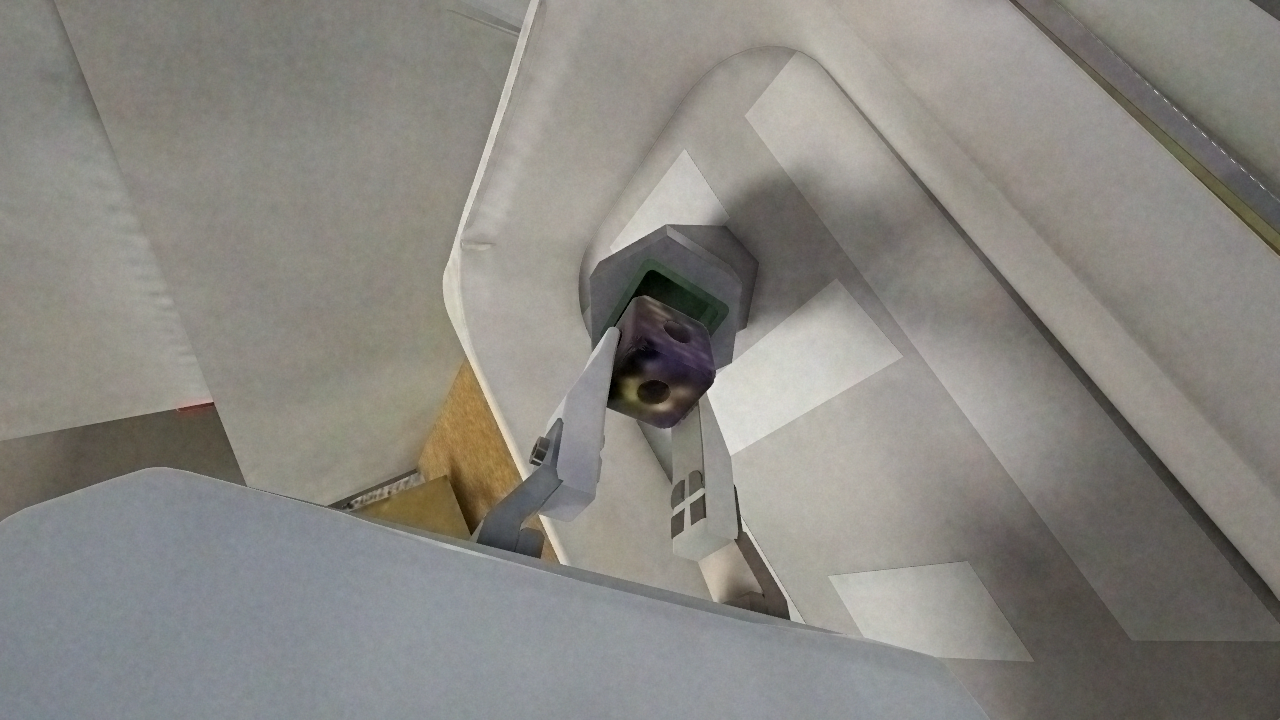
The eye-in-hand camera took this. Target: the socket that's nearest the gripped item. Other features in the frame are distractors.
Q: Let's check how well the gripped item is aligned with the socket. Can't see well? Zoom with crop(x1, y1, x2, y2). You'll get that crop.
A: crop(560, 260, 790, 490)
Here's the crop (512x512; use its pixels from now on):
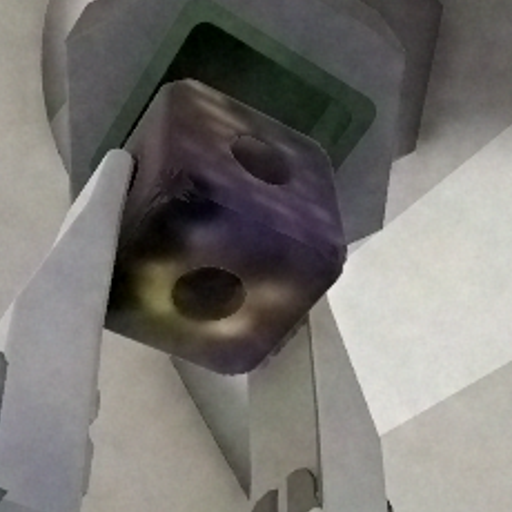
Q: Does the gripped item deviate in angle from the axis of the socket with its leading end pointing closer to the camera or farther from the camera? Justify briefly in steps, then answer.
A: Leading end at (208, 171)
30 mm back along its center line: (208, 277)
If it were straight, that would be at (205, 244)
The difference has a component of 35.3 px farther from the camera
At about 5.38 px/mm, that's 35.3 / 5.38 = 6.6 mm
Its back end leans asin(6.6 / 30) = 13° that way, so its leading end points closer to the camera
=> Closer
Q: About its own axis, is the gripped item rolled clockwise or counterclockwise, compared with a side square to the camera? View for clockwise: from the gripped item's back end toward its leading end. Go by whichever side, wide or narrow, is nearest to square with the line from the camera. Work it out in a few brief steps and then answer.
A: Across its leading end, its midline runs from (130, 134) to (281, 205)
Square to the camera, that would run from (120, 171) to (296, 170)
So it's rolled about 31° clockwise
=> Clockwise
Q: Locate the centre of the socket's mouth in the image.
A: (229, 140)
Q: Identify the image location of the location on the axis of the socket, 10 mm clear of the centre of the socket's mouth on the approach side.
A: (230, 159)
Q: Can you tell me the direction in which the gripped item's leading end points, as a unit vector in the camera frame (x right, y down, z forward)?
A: [0.02, -0.63, 0.78]
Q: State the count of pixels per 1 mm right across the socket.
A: 4.8
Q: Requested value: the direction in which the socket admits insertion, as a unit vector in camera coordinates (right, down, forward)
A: [0.04, -0.44, 0.90]
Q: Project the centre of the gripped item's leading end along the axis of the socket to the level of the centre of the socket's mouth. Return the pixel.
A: (209, 139)
